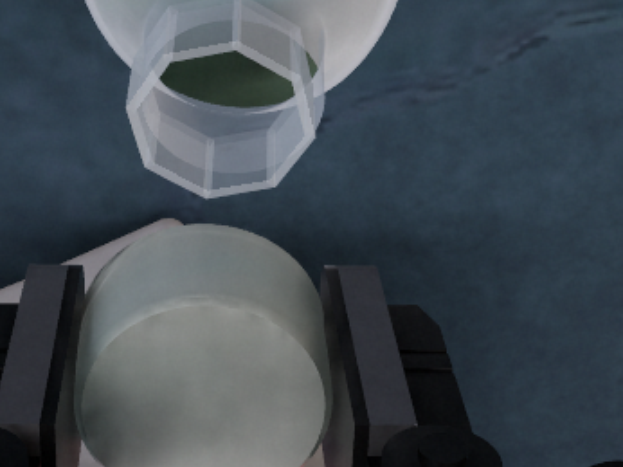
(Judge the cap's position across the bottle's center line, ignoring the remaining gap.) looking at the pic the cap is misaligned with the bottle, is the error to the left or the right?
to the left
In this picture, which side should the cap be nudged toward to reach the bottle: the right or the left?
It should be nudged toward the right.
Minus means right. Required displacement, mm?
-1 mm
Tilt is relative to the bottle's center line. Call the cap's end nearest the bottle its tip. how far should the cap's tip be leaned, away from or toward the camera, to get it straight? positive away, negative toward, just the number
-10°
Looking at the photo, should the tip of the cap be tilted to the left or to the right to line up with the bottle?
To the right.
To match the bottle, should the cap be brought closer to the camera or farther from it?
Closer
